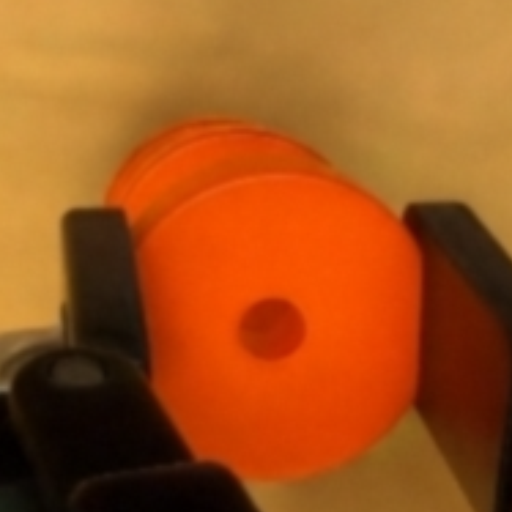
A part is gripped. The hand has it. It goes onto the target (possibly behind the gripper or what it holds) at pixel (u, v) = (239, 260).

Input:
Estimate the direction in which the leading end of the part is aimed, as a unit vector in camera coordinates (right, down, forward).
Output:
[0.00, -0.24, 0.97]
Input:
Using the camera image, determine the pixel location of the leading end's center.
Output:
[260, 303]
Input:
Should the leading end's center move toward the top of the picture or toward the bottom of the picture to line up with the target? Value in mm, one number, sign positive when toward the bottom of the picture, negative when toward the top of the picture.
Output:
0.4
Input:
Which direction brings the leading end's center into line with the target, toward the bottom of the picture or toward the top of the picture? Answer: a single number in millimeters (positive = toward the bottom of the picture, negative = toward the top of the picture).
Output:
0.4
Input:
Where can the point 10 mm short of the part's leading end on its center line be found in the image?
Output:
[274, 330]
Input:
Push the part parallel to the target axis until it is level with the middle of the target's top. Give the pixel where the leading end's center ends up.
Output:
[236, 257]
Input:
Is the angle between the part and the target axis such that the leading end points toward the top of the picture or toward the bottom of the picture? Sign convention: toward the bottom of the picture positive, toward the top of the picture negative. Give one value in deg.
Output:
-6
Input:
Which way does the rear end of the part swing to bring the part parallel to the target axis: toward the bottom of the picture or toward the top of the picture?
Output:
up
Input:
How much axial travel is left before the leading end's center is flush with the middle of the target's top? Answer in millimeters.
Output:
Unclear from nearly end-on: about 25 to 47 mm. A look from the side would settle it.
